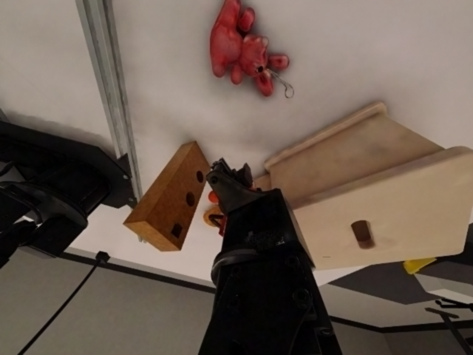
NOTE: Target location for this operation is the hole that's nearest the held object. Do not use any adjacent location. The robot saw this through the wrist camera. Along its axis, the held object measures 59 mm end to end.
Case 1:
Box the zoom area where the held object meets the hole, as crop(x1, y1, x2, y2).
crop(130, 150, 230, 250)
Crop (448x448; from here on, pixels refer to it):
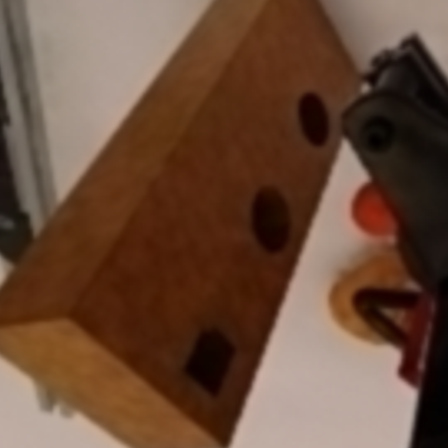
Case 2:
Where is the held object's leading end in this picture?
(354, 217)
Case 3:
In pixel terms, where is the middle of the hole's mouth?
(271, 219)
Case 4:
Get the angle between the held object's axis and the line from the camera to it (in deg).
62.4
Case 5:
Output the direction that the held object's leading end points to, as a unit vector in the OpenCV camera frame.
[-0.91, 0.33, 0.27]
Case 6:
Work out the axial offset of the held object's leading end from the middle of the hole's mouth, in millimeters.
24.7
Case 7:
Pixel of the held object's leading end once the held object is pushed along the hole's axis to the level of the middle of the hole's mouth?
(278, 228)
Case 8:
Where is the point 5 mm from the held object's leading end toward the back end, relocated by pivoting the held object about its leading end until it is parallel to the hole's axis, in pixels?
(370, 214)
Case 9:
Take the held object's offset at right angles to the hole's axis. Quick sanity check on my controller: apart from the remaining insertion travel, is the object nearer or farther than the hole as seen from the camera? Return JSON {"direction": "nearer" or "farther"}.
{"direction": "farther"}
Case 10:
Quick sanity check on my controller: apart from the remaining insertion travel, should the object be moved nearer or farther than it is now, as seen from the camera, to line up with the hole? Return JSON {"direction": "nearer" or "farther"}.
{"direction": "nearer"}
